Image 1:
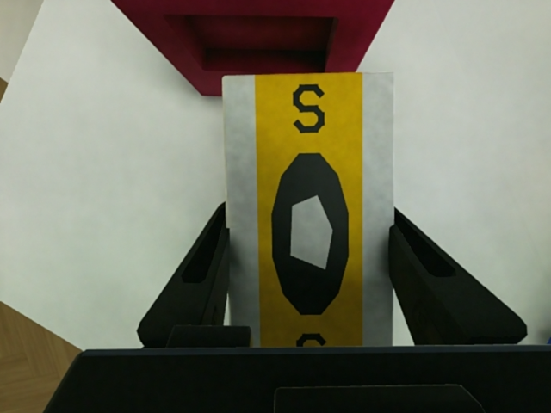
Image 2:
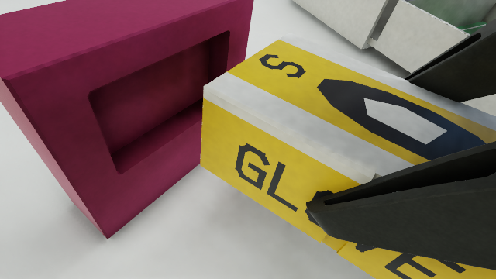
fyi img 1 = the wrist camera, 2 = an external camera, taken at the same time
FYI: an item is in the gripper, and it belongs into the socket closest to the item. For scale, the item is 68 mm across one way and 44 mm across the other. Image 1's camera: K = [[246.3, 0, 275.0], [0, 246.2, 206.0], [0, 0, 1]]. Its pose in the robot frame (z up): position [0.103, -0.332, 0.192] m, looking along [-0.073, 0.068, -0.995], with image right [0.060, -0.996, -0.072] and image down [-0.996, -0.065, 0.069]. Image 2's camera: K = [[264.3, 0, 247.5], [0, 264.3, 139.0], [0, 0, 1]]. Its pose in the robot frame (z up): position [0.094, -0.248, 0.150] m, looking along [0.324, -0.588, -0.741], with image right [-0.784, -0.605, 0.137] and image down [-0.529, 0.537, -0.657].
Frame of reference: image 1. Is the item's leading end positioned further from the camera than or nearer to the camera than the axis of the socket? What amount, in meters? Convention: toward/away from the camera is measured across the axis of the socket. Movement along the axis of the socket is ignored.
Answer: Nearer, 0.005 m
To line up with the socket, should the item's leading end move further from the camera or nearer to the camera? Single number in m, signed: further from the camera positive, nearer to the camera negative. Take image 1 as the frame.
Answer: 0.005
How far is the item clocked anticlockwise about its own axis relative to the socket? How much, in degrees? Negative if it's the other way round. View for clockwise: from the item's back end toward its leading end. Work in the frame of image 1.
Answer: -3
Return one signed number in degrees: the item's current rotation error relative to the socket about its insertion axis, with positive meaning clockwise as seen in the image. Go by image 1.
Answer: 3
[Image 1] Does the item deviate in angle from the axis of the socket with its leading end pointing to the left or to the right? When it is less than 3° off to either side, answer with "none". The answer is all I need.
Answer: Left
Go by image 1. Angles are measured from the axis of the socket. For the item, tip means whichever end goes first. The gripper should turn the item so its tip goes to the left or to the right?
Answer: So the tip goes to the right.
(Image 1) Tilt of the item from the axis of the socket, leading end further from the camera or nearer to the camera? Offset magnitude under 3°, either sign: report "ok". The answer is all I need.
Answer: ok
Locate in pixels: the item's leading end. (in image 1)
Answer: (302, 94)
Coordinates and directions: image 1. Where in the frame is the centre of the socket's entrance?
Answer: (256, 49)
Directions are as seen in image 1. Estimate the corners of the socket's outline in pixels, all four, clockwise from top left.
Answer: (161, 14), (339, 17), (323, 74), (203, 70)
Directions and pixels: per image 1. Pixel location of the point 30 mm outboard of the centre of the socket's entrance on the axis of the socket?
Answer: (253, 111)
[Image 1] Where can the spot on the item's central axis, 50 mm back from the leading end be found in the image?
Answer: (304, 199)
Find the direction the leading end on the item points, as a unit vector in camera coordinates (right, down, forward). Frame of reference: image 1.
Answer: [-0.02, -1.00, -0.05]
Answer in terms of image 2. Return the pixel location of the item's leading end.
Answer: (245, 94)
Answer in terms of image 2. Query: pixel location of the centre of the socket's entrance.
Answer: (176, 100)
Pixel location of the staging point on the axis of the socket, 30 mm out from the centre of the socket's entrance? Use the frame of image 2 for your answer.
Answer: (224, 134)
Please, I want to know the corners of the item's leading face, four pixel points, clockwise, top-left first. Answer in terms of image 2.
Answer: (201, 84), (288, 30), (269, 100), (198, 165)
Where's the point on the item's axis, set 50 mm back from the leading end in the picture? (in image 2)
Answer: (342, 144)
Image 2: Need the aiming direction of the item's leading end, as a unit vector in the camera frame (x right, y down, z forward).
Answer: [-0.83, -0.47, 0.29]
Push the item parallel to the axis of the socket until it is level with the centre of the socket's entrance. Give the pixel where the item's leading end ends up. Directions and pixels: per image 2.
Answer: (211, 74)
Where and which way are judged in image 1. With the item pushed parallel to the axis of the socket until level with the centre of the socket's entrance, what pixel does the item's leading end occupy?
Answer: (306, 46)
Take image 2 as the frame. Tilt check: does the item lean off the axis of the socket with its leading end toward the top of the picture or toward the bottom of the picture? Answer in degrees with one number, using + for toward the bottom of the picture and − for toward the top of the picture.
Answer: 4
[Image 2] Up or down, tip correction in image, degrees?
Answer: Up 4°
